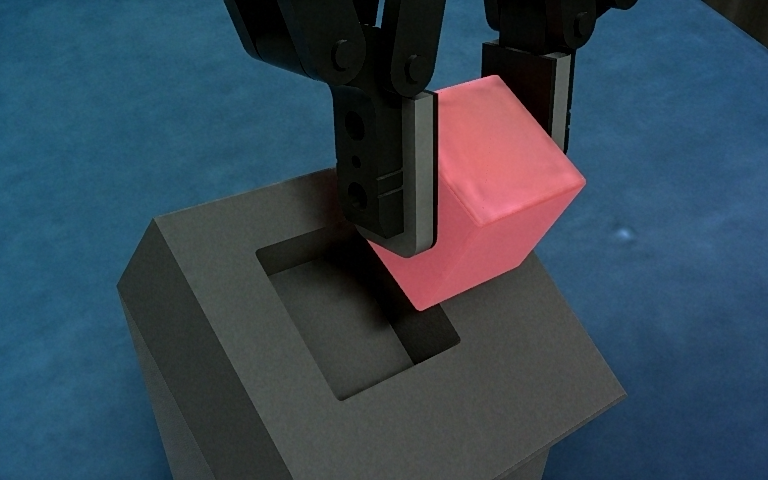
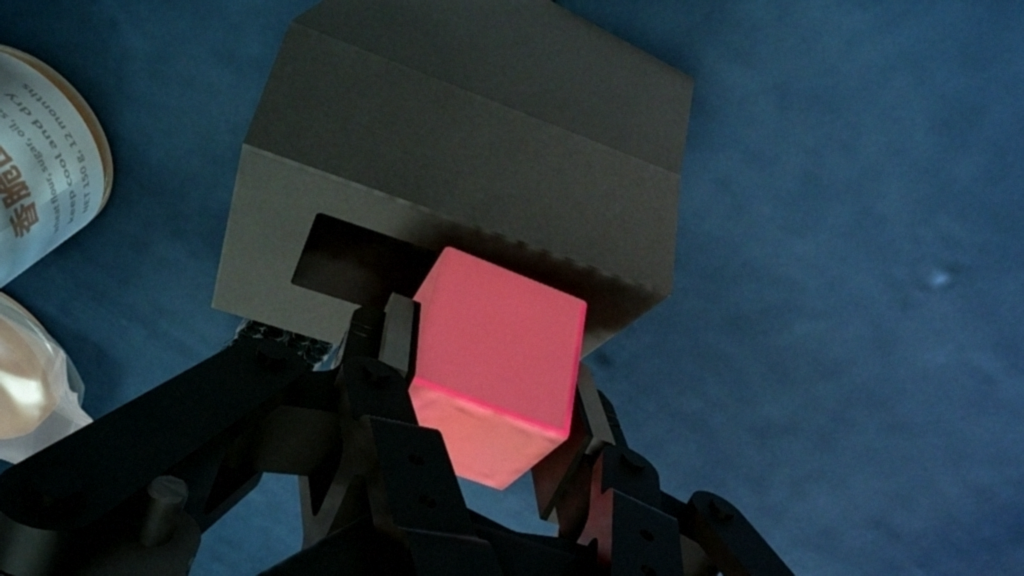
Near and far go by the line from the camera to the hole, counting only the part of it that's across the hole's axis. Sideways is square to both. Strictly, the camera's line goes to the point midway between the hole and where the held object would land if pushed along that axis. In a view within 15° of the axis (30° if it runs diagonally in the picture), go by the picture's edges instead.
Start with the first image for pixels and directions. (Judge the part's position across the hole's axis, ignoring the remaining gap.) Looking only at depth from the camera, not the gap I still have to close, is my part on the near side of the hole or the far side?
It's on the far side.

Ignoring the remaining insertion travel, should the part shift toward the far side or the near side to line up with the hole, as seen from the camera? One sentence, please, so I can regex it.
It should shift toward the near side.

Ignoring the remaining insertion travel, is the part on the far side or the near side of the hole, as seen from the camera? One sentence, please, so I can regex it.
It is on the far side.

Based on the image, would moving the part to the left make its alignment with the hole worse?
No

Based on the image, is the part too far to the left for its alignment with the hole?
No

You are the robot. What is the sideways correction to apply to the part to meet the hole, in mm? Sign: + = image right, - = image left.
-0.8 mm

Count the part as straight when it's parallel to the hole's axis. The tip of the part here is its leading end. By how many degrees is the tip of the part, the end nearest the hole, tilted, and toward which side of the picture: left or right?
8° to the right

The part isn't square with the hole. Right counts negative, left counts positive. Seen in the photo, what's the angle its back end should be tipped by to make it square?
-8°
